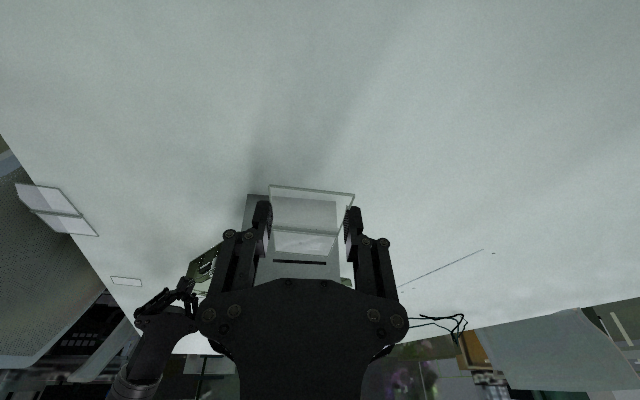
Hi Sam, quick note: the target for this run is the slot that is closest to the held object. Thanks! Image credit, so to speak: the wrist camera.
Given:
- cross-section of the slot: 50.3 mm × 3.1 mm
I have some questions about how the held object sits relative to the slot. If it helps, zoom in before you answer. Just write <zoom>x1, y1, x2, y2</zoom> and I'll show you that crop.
<zoom>230, 160, 370, 300</zoom>
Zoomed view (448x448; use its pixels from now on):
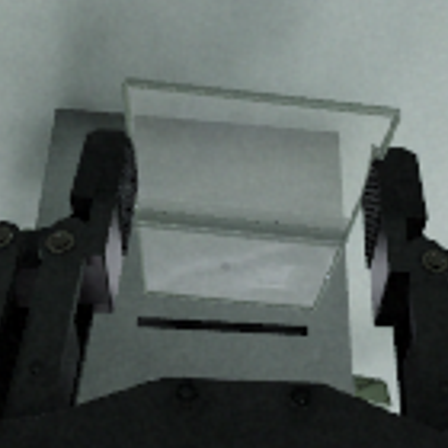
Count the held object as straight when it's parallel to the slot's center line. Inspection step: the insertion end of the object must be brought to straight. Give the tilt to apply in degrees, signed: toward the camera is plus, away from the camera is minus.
5°
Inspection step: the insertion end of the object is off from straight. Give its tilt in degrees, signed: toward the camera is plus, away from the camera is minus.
-5°
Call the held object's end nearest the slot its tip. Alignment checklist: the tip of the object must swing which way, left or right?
left
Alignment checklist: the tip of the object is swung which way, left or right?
right
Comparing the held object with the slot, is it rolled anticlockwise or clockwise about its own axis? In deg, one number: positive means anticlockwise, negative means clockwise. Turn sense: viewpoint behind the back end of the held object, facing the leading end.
-4
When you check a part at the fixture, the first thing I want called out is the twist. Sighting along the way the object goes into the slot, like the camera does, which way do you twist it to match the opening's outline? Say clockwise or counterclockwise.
counterclockwise
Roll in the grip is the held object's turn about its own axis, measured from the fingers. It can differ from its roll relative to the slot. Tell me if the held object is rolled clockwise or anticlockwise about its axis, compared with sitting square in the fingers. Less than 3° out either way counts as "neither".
neither
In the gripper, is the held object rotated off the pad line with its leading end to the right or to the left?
Left
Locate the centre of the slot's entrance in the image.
(223, 326)
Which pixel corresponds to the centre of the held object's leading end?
(230, 300)
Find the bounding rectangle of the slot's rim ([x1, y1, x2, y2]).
[136, 316, 307, 335]
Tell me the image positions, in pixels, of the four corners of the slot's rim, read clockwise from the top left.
(137, 316), (307, 325), (307, 335), (136, 327)
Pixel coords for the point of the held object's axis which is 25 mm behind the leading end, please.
(235, 268)
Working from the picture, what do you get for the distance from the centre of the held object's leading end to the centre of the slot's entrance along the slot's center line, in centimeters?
1.36
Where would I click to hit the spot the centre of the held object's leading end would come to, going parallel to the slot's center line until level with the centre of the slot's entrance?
(225, 318)
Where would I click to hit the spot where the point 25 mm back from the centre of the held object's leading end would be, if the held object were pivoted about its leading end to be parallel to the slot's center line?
(241, 261)
